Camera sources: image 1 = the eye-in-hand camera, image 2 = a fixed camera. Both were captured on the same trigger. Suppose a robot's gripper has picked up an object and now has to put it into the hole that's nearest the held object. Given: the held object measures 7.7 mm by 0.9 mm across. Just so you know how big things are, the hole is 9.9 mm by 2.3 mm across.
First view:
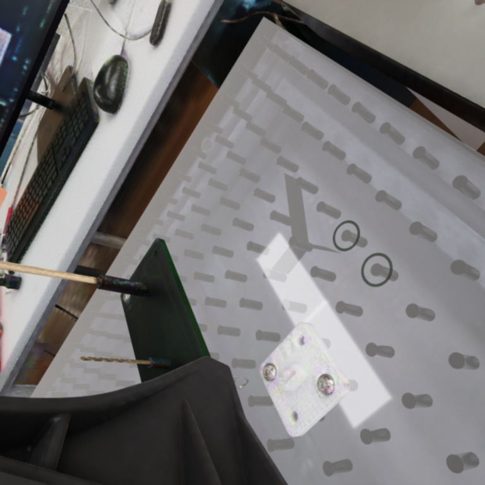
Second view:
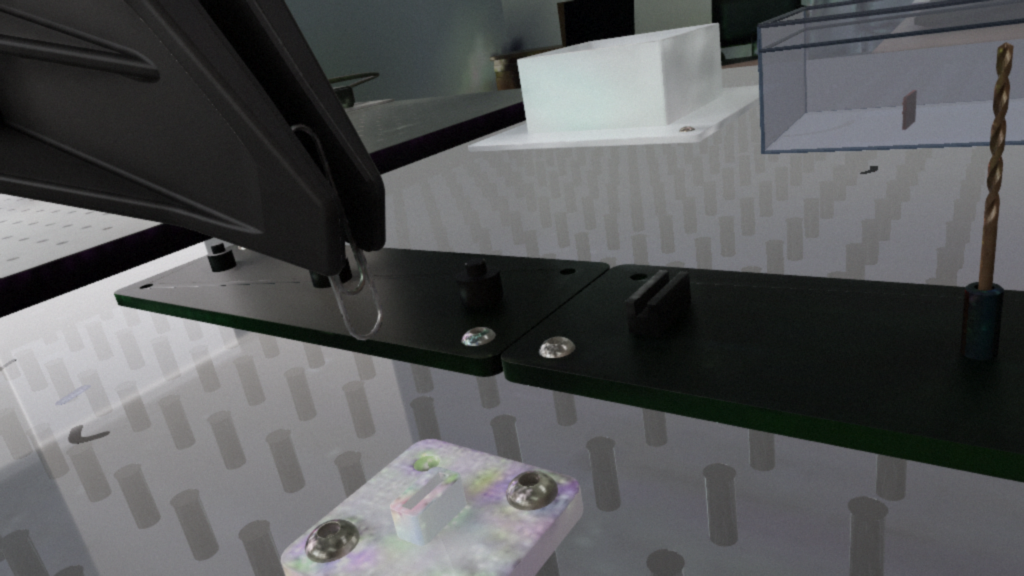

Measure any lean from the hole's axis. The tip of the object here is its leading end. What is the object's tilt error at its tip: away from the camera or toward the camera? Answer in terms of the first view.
The tip is off by 5° away from the camera.

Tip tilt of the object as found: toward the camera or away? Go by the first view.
As found, the tip is tilted 5° away from the camera.

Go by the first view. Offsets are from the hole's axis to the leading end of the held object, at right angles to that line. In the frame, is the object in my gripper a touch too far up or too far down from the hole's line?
down

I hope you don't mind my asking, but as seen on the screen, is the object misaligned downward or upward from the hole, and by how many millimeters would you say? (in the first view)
Downward, 3 mm

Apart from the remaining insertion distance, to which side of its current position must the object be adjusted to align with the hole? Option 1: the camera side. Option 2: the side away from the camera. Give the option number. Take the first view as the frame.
2

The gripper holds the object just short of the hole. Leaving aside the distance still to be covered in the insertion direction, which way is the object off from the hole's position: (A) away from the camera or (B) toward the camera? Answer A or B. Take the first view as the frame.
B

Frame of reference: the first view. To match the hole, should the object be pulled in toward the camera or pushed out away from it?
Pushed out
